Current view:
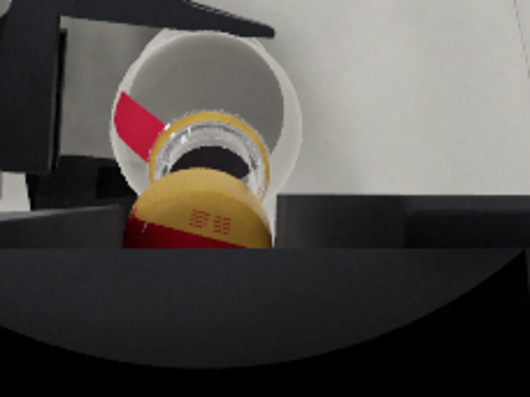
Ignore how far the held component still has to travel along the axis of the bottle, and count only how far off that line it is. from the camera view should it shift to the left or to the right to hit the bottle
to the right
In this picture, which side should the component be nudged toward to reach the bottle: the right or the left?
It should be nudged toward the right.
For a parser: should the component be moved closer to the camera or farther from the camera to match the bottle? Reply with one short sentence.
It should be moved closer to the camera.
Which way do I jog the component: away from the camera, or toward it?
toward
